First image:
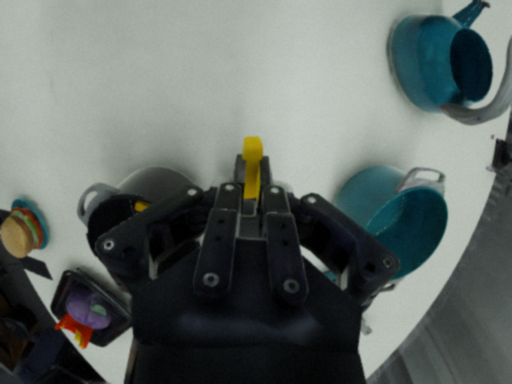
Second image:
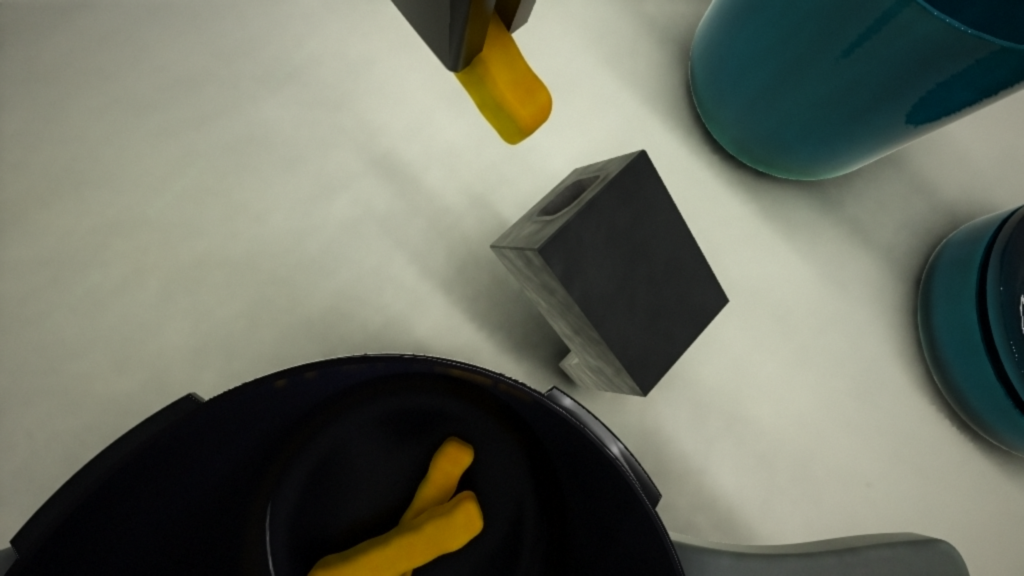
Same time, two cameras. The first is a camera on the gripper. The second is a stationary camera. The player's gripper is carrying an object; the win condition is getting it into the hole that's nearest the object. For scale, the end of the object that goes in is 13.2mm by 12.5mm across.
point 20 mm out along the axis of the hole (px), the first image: (245, 192)
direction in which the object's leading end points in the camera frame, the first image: [-0.08, 0.62, 0.78]
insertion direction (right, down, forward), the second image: [0.59, 0.73, 0.35]
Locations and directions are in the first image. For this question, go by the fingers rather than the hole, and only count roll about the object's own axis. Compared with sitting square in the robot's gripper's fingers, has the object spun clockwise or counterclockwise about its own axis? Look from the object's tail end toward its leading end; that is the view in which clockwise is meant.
counterclockwise
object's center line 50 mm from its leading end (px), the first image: (252, 145)
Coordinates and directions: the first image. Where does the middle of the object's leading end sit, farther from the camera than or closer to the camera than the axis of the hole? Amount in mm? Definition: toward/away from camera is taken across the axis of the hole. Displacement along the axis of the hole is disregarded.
farther, 0.3 mm
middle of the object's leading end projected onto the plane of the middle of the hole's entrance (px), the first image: (247, 207)
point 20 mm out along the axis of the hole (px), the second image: (520, 126)
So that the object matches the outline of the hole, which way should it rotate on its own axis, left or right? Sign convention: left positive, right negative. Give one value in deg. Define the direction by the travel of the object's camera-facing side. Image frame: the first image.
8
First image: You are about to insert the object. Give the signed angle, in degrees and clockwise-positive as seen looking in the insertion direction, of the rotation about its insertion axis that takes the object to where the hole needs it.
+8°
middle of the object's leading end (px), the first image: (248, 194)
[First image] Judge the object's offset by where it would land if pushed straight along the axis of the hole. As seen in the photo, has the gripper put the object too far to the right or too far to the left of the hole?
It has put it too far to the right.
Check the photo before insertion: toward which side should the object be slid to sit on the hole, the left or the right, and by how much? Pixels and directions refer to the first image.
The left, 1.8 mm
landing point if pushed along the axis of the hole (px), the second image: (571, 192)
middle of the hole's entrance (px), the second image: (566, 196)
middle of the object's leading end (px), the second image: (532, 134)
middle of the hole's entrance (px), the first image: (245, 207)
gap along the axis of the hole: 16.9 mm
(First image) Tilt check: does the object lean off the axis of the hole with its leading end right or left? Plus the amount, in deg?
left, 1°
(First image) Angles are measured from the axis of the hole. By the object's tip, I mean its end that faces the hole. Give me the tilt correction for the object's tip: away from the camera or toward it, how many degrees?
Toward the camera, 2°
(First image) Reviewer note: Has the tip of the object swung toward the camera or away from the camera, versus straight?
The tip has swung 2° away from the camera.
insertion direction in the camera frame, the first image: [-0.07, 0.66, 0.75]
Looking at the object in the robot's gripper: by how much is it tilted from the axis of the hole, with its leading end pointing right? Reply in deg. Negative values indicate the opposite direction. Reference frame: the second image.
-2
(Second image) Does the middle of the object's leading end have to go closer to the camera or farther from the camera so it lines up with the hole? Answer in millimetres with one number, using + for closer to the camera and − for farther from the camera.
1.1
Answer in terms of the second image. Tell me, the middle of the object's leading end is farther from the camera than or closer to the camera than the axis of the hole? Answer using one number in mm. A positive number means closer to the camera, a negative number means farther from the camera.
-1.1
